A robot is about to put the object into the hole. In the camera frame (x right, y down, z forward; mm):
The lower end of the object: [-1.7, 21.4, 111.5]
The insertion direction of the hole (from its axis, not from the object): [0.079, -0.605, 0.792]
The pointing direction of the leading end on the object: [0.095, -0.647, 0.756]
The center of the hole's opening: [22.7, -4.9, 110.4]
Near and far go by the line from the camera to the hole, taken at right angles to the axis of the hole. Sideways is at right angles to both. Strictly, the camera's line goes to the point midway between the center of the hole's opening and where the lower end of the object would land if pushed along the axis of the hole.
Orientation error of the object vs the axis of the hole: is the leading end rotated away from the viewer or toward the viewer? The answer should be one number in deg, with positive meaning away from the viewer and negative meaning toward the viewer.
-3.1
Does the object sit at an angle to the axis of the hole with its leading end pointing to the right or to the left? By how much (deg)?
1.1° right
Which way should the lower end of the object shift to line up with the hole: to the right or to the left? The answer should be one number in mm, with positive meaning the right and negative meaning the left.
24.1
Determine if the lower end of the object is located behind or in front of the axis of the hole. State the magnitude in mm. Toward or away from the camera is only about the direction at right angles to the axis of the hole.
20.3 mm behind
